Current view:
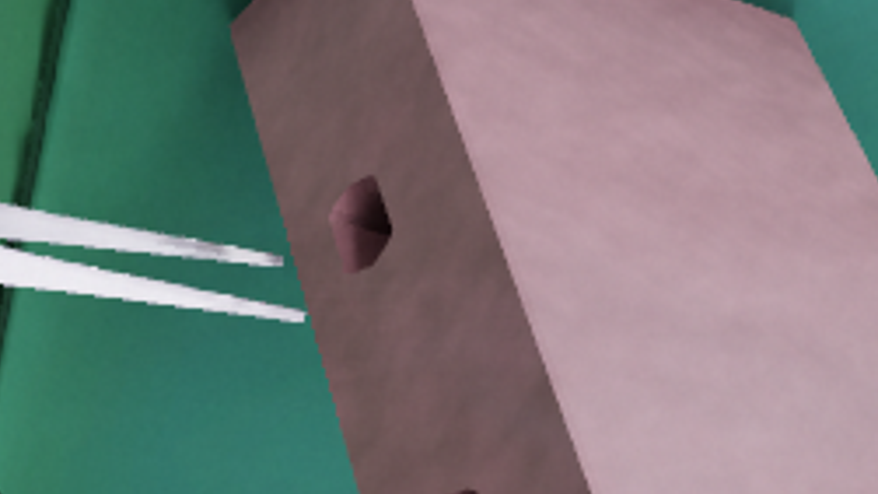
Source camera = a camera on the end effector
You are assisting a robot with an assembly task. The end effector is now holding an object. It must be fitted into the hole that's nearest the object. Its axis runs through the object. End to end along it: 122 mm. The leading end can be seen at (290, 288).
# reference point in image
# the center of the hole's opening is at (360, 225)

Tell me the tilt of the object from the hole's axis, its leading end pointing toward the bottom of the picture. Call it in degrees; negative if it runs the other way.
-5
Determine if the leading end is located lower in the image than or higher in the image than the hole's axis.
lower
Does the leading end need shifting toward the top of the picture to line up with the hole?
yes
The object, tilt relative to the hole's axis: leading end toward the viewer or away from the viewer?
away
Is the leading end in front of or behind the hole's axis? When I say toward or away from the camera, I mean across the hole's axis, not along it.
in front
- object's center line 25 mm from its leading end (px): (22, 247)
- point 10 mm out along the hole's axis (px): (256, 196)
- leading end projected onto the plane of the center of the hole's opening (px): (359, 306)
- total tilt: 7 degrees
